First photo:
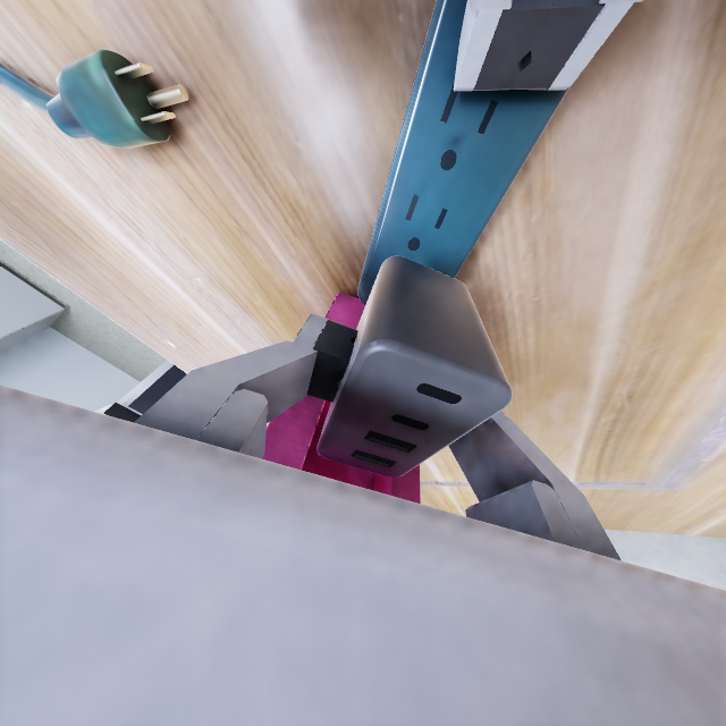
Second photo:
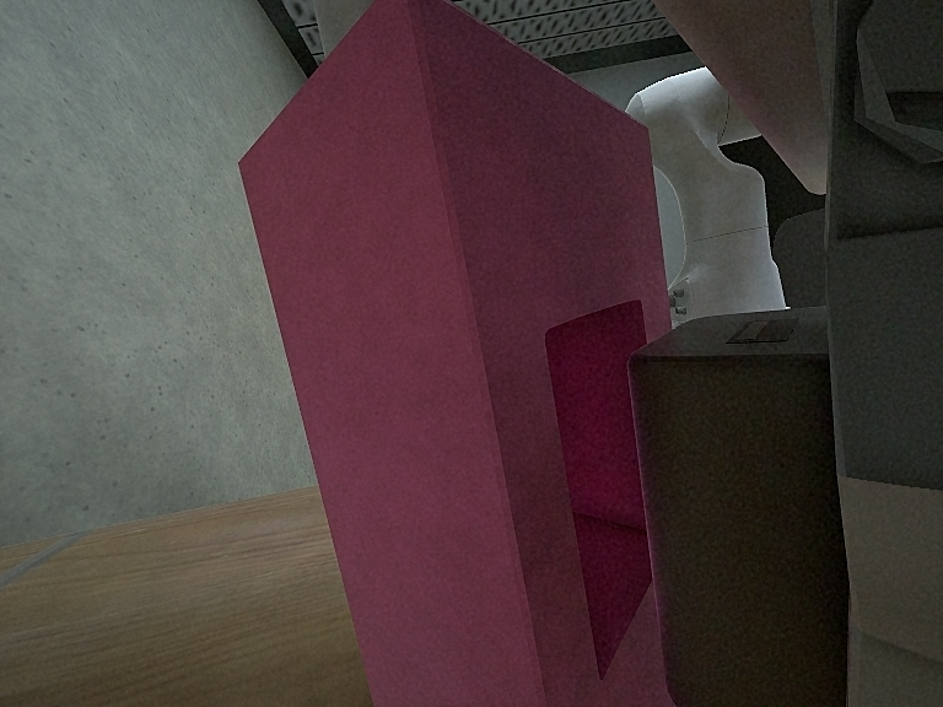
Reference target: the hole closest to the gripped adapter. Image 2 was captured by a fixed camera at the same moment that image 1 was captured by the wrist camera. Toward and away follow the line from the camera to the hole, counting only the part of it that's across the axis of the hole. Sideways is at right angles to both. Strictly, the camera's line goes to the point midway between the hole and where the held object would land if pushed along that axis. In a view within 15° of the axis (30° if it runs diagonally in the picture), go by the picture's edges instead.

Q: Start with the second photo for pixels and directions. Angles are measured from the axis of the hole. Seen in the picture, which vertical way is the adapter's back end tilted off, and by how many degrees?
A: Down, 2°

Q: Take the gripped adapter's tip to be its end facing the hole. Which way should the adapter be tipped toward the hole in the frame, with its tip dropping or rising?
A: dropping

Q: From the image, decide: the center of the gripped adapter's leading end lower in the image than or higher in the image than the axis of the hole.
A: lower

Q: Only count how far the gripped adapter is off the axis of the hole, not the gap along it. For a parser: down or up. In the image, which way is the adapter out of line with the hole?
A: down

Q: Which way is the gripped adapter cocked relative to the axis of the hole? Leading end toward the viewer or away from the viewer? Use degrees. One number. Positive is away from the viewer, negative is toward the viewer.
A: 1

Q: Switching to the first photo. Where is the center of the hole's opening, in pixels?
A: (357, 425)

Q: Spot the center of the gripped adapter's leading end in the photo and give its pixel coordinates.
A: (365, 413)

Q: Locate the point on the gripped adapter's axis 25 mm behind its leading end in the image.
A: (390, 375)

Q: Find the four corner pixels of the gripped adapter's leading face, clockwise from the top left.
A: (345, 366), (397, 384), (392, 480), (317, 458)

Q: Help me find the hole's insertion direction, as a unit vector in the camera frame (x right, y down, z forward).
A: [-0.28, 0.65, 0.70]

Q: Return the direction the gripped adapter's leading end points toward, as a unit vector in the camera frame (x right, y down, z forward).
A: [-0.32, 0.65, 0.69]

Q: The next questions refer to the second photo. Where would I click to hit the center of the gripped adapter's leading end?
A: (673, 485)

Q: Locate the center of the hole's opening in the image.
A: (623, 460)

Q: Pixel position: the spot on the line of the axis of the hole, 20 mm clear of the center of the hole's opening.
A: (794, 484)

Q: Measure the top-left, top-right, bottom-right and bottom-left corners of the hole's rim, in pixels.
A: (542, 329), (641, 296), (672, 539), (600, 684)

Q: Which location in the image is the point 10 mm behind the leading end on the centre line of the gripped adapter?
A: (762, 502)

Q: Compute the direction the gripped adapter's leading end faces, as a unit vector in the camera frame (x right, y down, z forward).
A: [-0.71, 0.03, 0.70]

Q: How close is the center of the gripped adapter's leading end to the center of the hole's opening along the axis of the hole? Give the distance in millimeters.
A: 7 mm

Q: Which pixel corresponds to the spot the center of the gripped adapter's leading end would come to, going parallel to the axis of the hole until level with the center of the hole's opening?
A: (623, 476)

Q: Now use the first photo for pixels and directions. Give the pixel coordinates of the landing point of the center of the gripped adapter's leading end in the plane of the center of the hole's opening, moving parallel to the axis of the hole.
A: (360, 421)

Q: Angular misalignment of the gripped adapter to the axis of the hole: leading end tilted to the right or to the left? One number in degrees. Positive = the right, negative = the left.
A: -1

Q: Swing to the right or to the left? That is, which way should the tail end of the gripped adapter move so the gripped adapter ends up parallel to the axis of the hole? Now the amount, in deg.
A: 1 deg left

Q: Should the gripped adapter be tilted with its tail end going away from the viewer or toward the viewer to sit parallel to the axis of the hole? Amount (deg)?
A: 1 deg toward

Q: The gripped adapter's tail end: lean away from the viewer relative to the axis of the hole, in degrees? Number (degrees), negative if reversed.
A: 1
